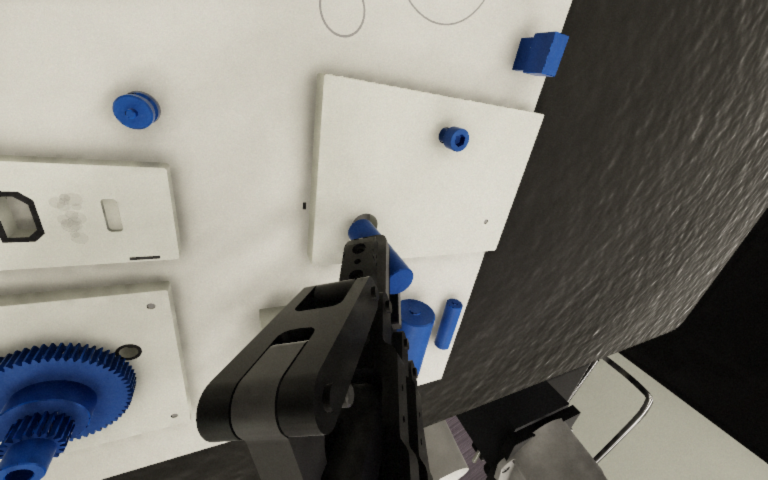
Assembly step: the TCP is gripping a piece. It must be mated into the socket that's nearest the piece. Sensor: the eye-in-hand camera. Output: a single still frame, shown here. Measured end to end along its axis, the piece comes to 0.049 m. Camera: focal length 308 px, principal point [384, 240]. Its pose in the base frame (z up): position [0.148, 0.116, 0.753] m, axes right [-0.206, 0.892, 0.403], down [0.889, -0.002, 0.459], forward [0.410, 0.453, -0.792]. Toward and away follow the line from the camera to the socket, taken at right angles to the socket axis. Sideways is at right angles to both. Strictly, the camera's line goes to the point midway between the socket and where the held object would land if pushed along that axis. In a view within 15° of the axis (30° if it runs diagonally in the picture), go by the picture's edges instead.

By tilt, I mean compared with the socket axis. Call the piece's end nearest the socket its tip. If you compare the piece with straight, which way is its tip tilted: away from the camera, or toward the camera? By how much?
Toward the camera, 7 degrees
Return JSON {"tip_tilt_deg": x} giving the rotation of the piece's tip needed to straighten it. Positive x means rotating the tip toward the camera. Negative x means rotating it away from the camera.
{"tip_tilt_deg": -7}
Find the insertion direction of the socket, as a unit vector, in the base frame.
[0.00, 0.00, -1.00]
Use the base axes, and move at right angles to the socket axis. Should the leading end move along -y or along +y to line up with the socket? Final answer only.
+y
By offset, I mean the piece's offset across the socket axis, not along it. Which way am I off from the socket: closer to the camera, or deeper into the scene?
Closer to the camera.
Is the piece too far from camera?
No
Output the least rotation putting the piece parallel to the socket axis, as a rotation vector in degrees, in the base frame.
[4, -5, 0]
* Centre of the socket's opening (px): [364, 226]
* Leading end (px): [360, 230]
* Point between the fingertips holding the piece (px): [372, 266]
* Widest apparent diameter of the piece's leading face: 27 px
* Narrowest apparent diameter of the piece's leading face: 20 px
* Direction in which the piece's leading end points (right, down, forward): [-0.45, -0.54, 0.72]
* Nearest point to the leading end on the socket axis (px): [366, 229]
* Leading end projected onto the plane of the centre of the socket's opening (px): [358, 227]
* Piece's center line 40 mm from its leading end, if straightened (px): [388, 265]
